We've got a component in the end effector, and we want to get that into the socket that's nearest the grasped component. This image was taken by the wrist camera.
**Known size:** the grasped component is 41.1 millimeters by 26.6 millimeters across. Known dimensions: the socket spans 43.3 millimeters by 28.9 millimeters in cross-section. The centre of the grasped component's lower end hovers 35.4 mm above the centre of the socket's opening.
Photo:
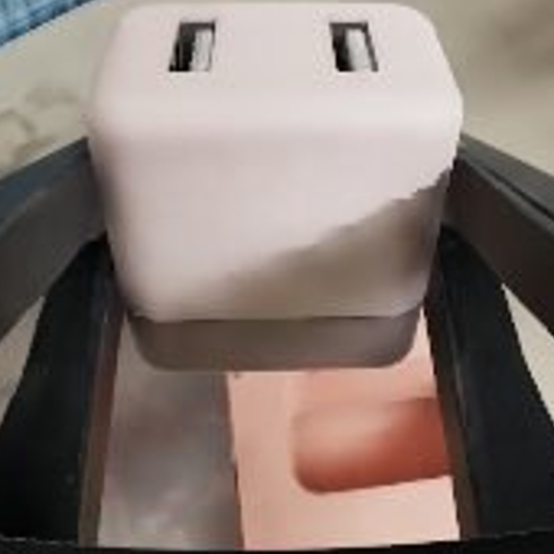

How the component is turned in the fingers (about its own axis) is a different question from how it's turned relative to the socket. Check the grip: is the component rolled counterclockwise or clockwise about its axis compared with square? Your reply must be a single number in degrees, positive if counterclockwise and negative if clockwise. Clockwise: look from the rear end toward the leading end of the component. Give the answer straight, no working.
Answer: 1
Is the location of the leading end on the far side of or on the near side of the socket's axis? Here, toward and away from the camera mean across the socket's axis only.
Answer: Near side
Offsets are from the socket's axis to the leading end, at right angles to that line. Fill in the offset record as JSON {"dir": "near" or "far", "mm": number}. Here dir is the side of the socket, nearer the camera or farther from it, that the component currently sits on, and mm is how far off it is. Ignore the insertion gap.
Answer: {"dir": "near", "mm": 5.4}
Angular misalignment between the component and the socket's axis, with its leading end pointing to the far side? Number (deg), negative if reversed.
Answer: -12
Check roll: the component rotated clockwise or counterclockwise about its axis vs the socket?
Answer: Clockwise
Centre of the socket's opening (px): (387, 421)
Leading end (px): (274, 366)
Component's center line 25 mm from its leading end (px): (273, 267)
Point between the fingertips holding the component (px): (272, 170)
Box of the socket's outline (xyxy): [280, 350, 496, 497]
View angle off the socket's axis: 20°
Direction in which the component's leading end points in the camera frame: [-0.06, 0.75, 0.65]
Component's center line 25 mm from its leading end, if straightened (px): (269, 297)
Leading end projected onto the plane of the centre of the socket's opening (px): (279, 429)
